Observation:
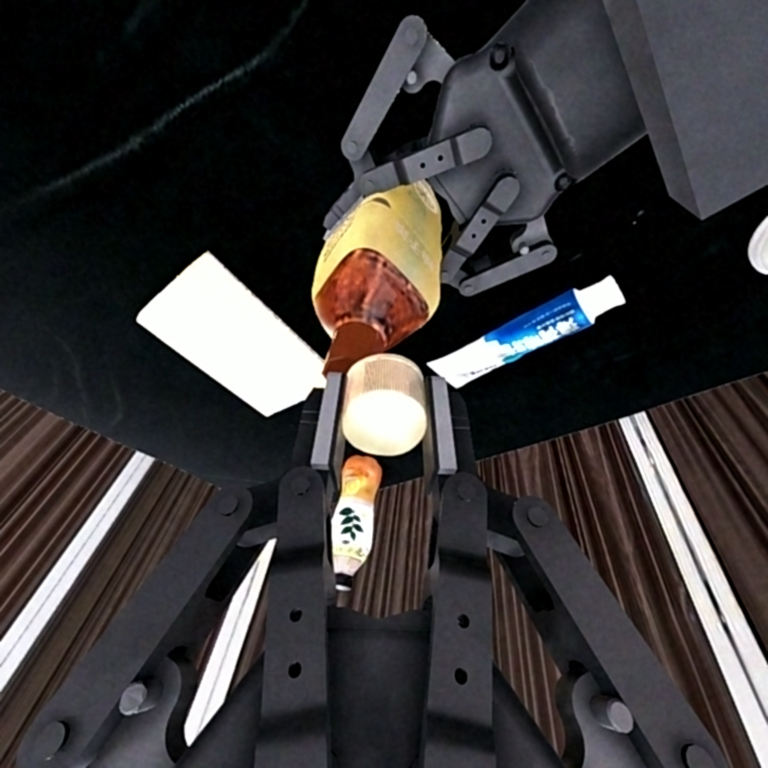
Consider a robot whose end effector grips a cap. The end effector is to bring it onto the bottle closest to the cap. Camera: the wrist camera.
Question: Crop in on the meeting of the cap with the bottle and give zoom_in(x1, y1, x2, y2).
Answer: zoom_in(300, 290, 500, 490)
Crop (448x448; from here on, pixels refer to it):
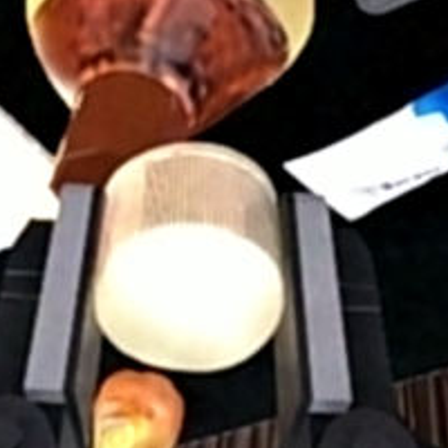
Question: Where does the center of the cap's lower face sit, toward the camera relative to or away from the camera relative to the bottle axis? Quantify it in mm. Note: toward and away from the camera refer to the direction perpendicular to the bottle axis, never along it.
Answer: Toward, 4.6 mm
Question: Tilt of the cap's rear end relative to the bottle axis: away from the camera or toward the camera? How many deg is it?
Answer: Toward, 15°
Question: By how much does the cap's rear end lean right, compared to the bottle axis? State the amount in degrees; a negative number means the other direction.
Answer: 3
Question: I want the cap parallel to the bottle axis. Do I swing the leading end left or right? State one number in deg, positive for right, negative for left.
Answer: 3
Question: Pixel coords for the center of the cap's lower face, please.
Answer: (190, 212)
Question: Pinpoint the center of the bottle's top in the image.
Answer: (111, 193)
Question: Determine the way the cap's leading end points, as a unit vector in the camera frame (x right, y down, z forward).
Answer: [0.02, -0.55, 0.84]
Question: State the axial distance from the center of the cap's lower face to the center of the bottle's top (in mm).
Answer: 4.7 mm
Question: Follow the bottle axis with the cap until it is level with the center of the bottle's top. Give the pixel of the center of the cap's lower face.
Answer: (193, 194)
